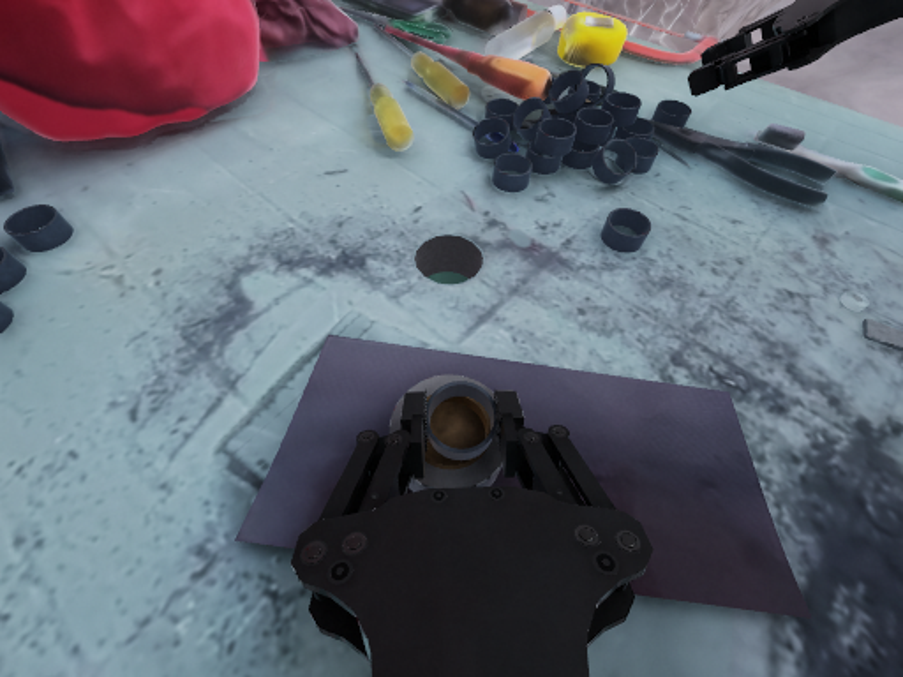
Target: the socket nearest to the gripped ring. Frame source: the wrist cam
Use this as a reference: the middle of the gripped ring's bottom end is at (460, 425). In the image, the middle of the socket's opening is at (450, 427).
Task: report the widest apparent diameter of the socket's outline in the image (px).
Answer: 75 px
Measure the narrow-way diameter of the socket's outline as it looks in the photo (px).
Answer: 71 px
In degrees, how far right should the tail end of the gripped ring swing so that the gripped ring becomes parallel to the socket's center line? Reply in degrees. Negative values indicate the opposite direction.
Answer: 1
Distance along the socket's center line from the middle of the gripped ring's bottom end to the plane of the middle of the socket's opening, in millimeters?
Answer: 4 mm
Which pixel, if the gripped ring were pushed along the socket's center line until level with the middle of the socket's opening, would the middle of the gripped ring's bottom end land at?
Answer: (459, 428)
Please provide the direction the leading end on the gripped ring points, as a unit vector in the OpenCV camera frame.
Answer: [-0.01, 0.46, 0.89]
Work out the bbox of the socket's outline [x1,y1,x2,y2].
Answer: [412, 393, 487, 465]
